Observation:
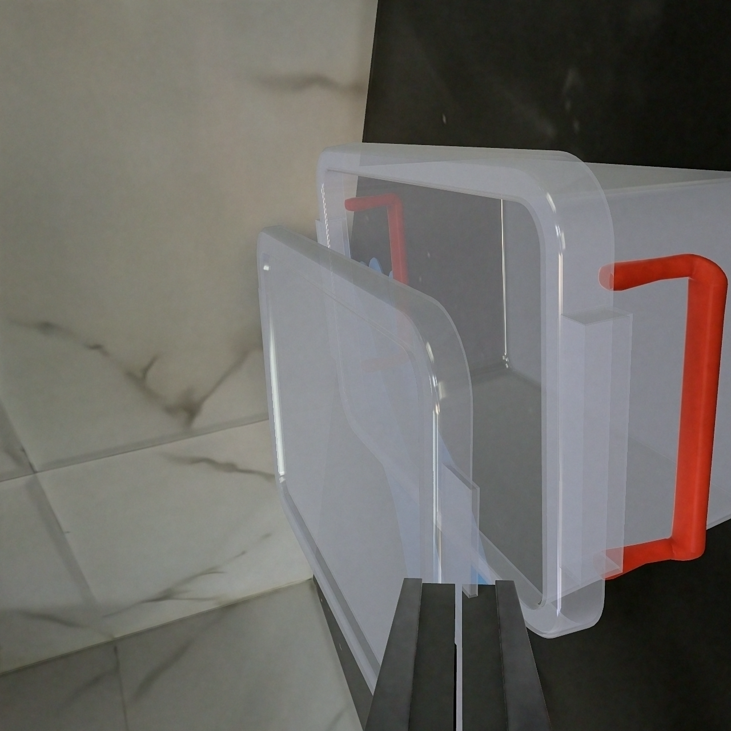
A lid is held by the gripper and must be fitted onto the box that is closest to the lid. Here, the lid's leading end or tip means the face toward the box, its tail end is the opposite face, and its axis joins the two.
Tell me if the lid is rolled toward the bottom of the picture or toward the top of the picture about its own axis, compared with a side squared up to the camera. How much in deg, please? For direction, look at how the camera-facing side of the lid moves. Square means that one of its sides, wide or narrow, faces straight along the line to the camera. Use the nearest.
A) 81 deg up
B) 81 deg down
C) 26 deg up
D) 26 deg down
D
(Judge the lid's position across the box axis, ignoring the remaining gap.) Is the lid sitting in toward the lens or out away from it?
out
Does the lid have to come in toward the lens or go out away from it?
in
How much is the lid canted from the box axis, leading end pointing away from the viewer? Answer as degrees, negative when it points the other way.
1
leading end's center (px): (344, 444)
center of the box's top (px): (405, 346)
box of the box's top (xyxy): [305, 146, 586, 690]
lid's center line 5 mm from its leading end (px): (331, 447)
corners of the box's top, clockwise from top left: (305, 146), (586, 167), (578, 690), (336, 414)
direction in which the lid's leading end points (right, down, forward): [0.94, -0.14, 0.30]
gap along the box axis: 29.7 mm
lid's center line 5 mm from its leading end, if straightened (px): (331, 447)
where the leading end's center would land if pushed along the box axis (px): (417, 426)
